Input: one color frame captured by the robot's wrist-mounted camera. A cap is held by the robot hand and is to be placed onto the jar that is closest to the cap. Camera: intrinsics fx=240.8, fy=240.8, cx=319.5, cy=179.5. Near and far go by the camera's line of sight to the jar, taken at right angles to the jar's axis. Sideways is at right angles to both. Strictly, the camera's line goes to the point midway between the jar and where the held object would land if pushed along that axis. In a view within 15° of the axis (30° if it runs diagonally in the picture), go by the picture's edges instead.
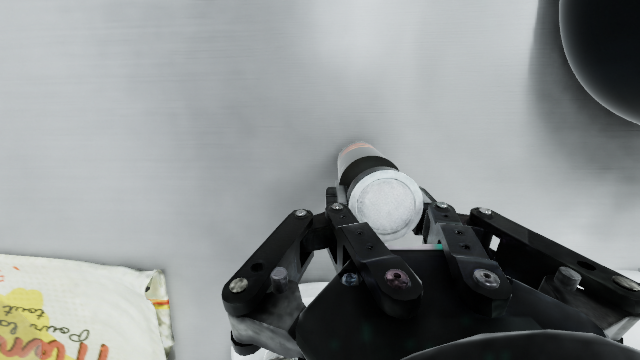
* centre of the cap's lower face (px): [380, 200]
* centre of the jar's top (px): [370, 187]
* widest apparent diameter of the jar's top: 65 px
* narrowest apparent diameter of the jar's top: 61 px
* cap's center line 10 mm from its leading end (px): [384, 205]
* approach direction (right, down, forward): [0.06, -0.26, 0.96]
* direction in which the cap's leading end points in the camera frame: [0.00, -0.20, 0.98]
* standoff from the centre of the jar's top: 11.3 mm
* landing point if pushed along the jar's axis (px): [377, 194]
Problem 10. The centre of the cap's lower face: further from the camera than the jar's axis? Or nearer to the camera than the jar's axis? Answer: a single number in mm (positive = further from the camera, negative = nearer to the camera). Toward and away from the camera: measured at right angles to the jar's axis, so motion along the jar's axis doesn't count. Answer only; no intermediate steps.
6.1
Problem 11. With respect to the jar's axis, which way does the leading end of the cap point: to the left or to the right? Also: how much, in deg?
5° left
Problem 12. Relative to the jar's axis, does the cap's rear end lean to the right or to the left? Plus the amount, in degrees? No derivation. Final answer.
5° right
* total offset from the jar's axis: 6.2 mm
